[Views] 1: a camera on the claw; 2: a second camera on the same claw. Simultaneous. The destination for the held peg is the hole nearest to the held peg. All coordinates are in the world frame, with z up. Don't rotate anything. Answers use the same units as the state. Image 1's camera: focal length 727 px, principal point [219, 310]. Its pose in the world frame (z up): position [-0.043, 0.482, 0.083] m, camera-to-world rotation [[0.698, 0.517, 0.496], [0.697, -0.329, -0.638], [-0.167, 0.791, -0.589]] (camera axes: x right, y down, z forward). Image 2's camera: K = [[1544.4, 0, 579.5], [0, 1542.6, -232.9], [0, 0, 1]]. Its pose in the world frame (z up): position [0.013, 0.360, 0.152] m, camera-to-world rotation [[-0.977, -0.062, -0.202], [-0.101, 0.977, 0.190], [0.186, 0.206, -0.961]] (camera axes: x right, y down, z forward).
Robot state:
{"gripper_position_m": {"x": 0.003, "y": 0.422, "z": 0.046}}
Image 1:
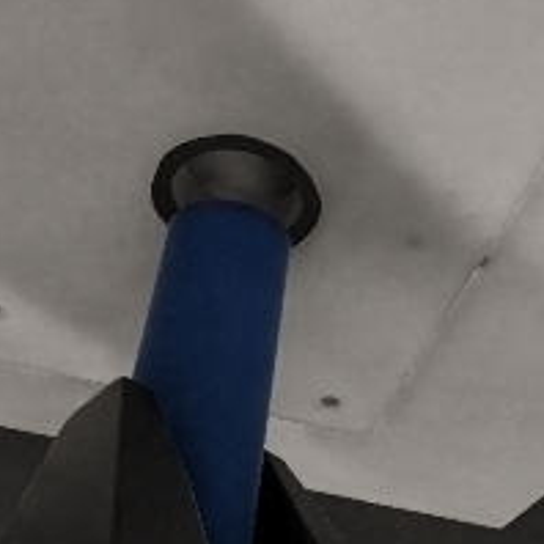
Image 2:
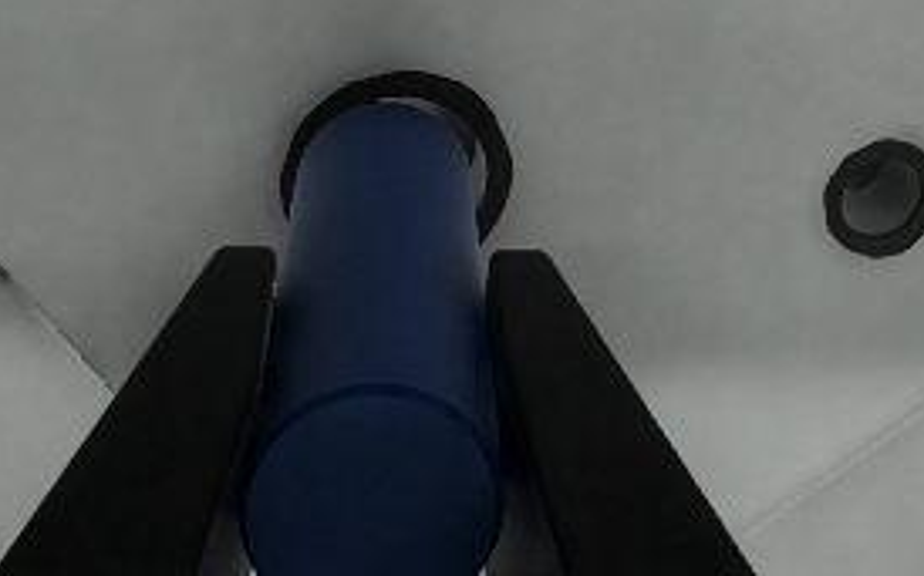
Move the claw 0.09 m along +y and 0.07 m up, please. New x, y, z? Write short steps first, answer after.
Now at {"x": 0.003, "y": 0.422, "z": 0.046}
Move by {"x": 0.000, "y": 0.090, "z": 0.070}
x: 0.003 + 0.000 = 0.003
y: 0.422 + 0.090 = 0.512
z: 0.046 + 0.070 = 0.116
Answer: {"x": 0.003, "y": 0.512, "z": 0.116}
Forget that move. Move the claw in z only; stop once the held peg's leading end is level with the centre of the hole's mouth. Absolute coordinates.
{"x": 0.003, "y": 0.422, "z": 0.042}
